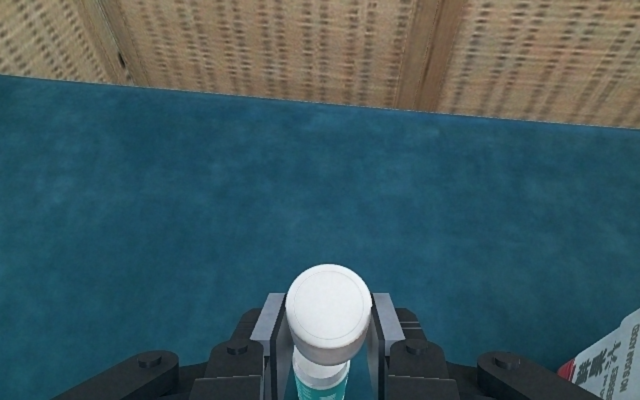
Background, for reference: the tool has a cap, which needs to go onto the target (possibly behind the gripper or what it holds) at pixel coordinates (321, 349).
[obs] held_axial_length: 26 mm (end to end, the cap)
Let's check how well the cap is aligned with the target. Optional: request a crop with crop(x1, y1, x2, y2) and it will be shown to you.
crop(230, 220, 410, 400)
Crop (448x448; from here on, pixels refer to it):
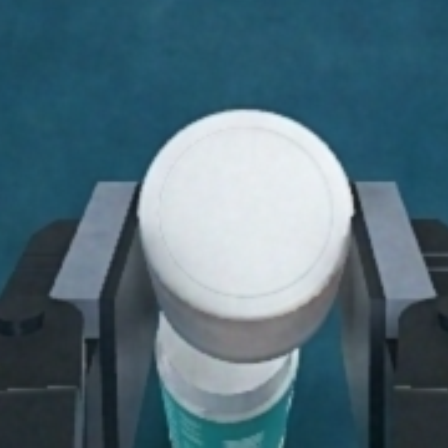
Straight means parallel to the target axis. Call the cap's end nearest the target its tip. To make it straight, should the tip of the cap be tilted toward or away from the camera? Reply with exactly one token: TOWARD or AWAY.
TOWARD
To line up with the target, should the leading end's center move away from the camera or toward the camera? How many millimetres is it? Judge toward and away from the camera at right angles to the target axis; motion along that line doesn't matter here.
away, 2.4 mm
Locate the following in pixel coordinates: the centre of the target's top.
(227, 323)
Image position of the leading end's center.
(245, 267)
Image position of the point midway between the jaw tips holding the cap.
(247, 276)
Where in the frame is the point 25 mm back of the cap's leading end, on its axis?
(245, 211)
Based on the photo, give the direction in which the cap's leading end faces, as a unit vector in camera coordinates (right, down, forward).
[0.02, 0.49, 0.87]
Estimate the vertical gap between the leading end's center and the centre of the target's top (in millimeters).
34.8 mm
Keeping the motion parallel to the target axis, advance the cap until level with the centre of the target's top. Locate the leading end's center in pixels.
(243, 338)
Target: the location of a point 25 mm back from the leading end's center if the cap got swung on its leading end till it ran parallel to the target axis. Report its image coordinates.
(247, 197)
